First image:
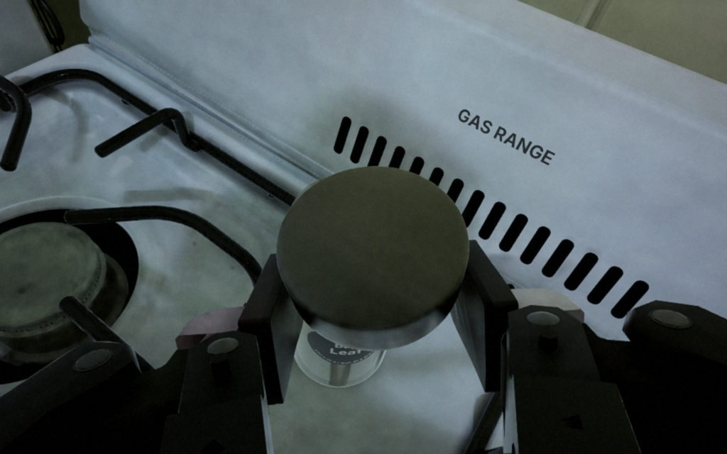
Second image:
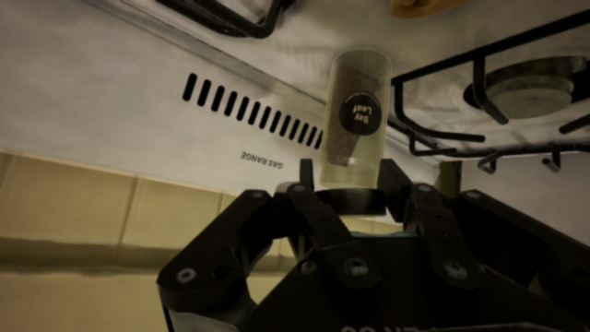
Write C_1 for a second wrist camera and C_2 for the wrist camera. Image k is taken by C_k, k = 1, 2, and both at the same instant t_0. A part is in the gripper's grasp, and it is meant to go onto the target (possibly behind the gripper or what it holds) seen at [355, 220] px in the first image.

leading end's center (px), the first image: (373, 266)
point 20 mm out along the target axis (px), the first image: (361, 171)
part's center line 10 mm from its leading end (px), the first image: (372, 246)
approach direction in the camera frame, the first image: [-0.10, 0.60, 0.80]
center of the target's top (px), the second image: (347, 188)
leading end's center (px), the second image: (346, 193)
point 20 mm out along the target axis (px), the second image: (343, 218)
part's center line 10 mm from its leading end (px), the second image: (347, 210)
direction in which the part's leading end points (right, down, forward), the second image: [-0.01, -0.97, 0.22]
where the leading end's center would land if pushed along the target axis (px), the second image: (347, 184)
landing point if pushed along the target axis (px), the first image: (371, 277)
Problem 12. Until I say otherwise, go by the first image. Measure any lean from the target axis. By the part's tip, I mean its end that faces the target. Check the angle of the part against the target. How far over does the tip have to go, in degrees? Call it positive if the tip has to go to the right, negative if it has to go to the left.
-9°
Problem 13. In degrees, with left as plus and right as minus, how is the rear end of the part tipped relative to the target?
+9°
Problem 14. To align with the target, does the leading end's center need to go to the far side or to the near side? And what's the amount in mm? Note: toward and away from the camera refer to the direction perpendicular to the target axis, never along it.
far side, 18 mm
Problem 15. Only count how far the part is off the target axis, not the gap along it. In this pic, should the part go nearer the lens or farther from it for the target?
Farther
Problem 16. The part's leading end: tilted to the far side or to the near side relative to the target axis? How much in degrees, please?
far side, 4 deg
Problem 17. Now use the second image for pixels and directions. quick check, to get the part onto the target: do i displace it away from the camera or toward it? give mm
away from the camera, 19 mm
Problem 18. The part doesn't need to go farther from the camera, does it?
Yes, it does.
